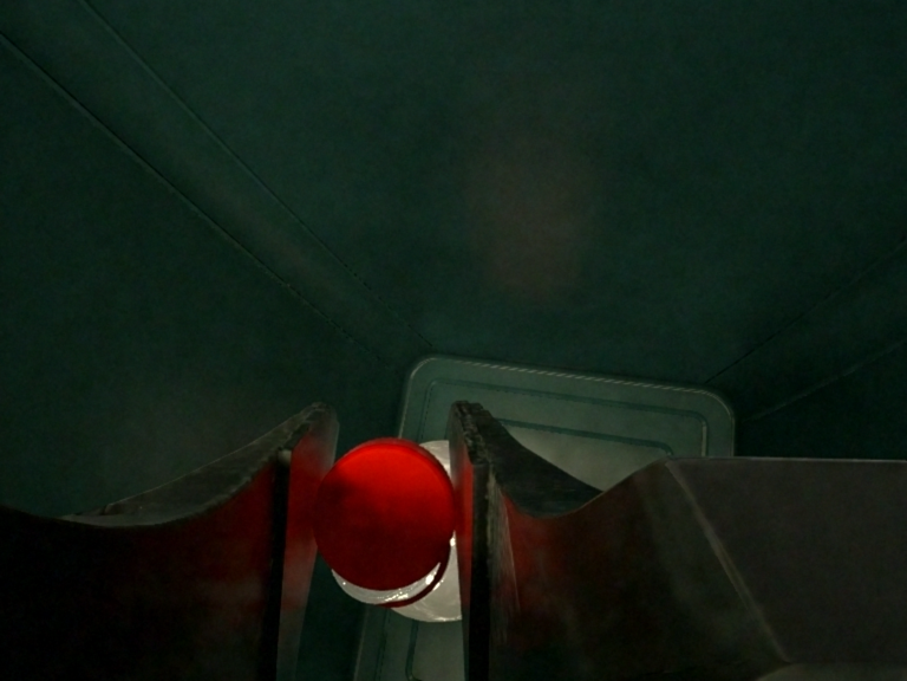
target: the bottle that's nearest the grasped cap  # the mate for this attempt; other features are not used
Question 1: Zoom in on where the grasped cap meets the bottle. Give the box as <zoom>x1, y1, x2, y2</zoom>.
<zoom>180, 300, 550, 670</zoom>
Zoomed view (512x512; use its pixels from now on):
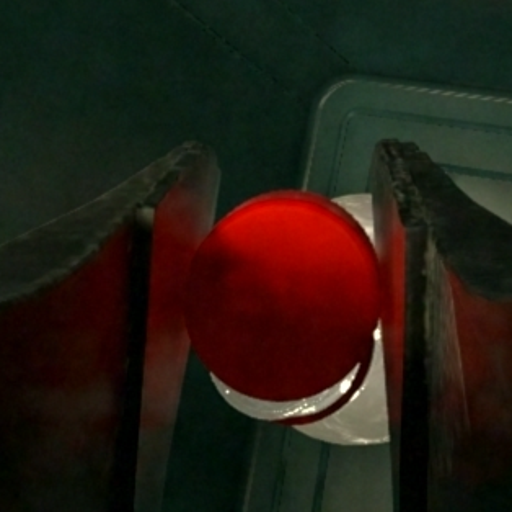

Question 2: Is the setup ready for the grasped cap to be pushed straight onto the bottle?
Not yet. Swing the grasped cap's tail end 12° toward the top of the picture and 12° to the far side, pivoting on its leading end. Move the grasped cap 9.2 mm toward the bottom of the picture and 7.4 mm to the far side. Then push it straight on.

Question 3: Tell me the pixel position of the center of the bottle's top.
(269, 344)

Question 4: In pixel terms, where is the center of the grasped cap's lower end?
(289, 283)

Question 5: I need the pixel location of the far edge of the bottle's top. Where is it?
(204, 357)

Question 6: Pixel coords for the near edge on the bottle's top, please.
(336, 330)

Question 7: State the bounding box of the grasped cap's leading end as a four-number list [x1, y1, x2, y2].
[197, 190, 381, 378]

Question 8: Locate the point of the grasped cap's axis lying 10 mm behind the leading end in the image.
(283, 296)

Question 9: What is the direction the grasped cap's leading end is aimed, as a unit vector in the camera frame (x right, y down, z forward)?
[-0.02, 0.09, 1.00]

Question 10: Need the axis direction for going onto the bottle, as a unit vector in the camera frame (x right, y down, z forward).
[0.21, 0.25, 0.94]

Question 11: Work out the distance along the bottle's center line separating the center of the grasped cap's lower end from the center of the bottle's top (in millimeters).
5.7 mm

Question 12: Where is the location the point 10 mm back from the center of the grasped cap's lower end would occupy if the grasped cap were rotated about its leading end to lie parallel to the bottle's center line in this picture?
(269, 285)

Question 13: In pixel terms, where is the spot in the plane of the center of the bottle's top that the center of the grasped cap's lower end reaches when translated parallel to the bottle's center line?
(299, 282)
